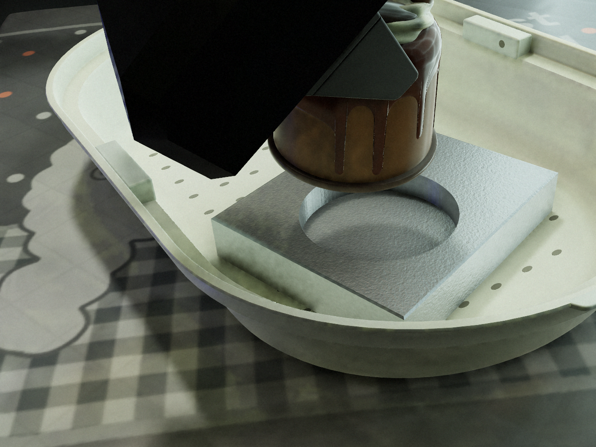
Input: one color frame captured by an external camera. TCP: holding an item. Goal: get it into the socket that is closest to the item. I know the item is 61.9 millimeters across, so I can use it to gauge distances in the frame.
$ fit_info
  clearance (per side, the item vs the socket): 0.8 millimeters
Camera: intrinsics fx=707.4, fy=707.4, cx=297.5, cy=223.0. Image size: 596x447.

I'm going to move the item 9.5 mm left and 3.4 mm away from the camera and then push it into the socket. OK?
No. That move goes the wrong way. Tilt the item's upper end 5° left and 5° away from the camera, pivoting on its leading end. Shift the item 9.5 mm right and 3.4 mm away from the camera. Then push it straight in.
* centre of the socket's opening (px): (378, 211)
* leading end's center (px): (351, 141)
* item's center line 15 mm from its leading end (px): (353, 106)
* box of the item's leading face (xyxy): [267, 96, 436, 194]
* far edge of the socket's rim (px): (376, 168)
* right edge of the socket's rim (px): (459, 209)
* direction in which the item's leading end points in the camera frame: [0.00, 0.74, 0.67]
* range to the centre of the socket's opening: 28.6 cm
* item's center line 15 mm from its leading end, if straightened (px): (350, 104)
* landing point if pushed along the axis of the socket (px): (354, 216)
